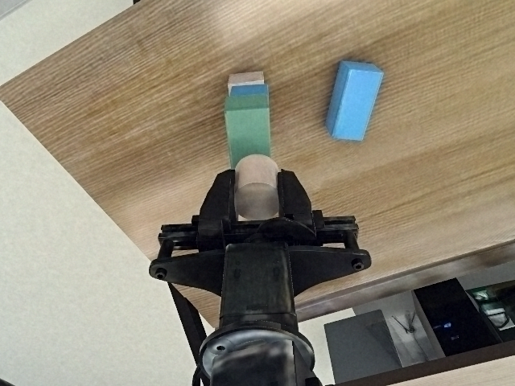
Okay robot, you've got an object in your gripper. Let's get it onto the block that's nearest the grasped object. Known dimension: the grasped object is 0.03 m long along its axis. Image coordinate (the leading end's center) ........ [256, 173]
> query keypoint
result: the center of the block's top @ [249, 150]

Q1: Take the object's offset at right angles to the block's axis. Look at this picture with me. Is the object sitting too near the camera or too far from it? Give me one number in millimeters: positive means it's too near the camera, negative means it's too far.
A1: -1.4 mm
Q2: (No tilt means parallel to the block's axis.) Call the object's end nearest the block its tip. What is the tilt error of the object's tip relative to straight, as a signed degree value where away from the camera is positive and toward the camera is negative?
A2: -2.8°
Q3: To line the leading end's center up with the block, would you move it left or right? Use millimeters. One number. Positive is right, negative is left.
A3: -4.7
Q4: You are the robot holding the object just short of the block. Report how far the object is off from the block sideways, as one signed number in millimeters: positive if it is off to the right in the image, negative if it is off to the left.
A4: +4.7 mm
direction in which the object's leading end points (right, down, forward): [-0.01, -0.61, 0.79]
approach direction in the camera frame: [-0.01, -0.57, 0.82]
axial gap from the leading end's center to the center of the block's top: 27.9 mm
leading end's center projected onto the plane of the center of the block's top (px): [256, 152]
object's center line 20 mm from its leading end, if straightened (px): [257, 190]
